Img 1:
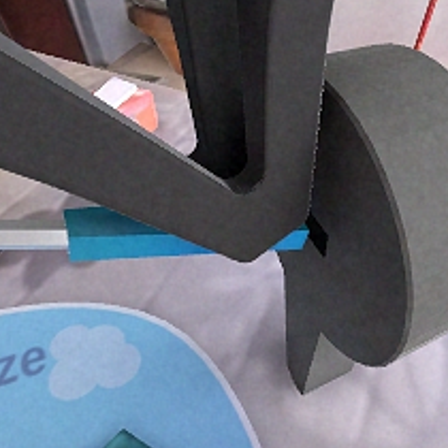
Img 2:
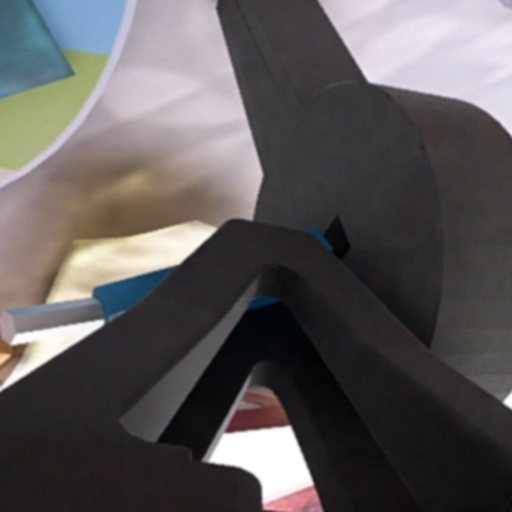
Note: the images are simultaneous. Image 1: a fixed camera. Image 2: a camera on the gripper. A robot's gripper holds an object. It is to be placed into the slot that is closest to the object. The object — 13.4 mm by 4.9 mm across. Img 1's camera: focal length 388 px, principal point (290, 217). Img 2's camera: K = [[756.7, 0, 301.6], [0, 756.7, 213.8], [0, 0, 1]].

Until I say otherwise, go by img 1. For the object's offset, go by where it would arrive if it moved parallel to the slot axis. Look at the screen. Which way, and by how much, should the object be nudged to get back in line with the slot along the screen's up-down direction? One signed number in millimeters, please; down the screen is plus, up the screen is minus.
+1.9 mm
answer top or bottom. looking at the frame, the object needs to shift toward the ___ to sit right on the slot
bottom
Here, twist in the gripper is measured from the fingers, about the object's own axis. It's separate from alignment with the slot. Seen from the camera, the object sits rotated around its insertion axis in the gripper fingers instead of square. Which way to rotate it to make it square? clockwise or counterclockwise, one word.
counterclockwise
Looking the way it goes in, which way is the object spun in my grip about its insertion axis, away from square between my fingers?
Clockwise
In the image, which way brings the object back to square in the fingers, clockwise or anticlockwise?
anticlockwise
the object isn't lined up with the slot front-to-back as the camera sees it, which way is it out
forward, toward the camera
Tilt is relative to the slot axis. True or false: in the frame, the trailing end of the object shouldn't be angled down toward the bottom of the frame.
False
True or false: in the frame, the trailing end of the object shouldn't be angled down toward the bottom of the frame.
False
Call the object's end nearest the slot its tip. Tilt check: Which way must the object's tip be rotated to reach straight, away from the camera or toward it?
The tip must be rotated 12° toward the camera.
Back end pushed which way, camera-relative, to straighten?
Away from the camera.
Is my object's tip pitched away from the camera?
Yes.
